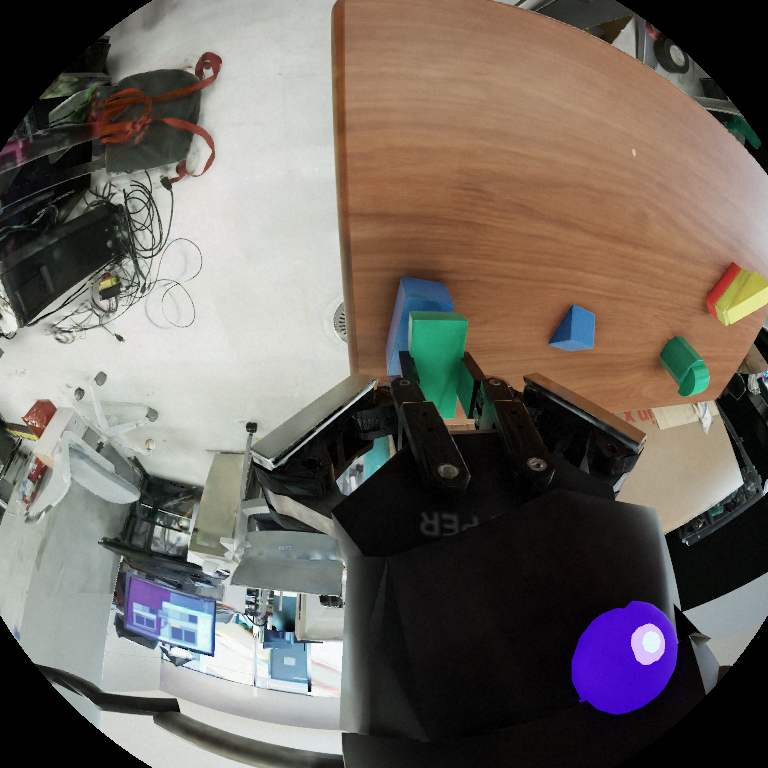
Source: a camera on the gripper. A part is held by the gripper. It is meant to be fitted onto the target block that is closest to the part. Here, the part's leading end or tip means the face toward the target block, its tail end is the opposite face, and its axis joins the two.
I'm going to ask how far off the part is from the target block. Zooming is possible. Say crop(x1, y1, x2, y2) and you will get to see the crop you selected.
crop(340, 260, 540, 460)
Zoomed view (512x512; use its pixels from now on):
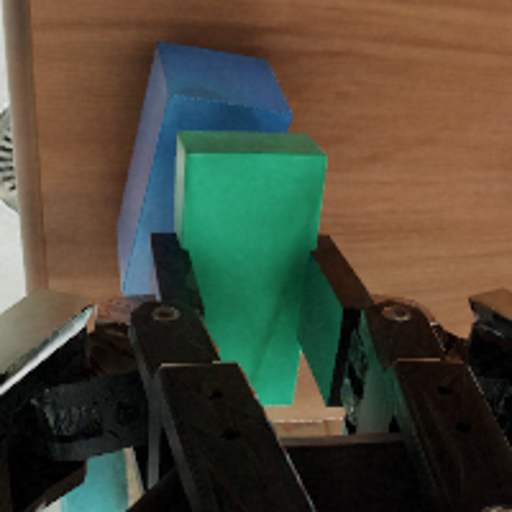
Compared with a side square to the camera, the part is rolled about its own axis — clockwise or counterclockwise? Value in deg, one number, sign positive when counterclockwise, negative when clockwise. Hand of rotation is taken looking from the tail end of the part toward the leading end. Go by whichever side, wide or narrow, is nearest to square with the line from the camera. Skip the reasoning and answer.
-22.2
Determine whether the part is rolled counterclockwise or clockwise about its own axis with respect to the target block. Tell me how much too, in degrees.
9.2 degrees counterclockwise
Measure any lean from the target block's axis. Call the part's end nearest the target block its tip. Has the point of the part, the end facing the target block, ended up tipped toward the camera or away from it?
Away from it
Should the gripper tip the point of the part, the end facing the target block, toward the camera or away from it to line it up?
Toward the camera
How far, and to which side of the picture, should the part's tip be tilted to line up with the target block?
2.7° to the right
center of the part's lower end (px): (233, 260)
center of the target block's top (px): (201, 211)
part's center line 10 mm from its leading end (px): (241, 280)
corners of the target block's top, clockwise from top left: (168, 93), (295, 114), (227, 307), (119, 295)
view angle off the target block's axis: 36.8 degrees
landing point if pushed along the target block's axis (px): (221, 210)
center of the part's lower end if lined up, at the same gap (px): (211, 260)
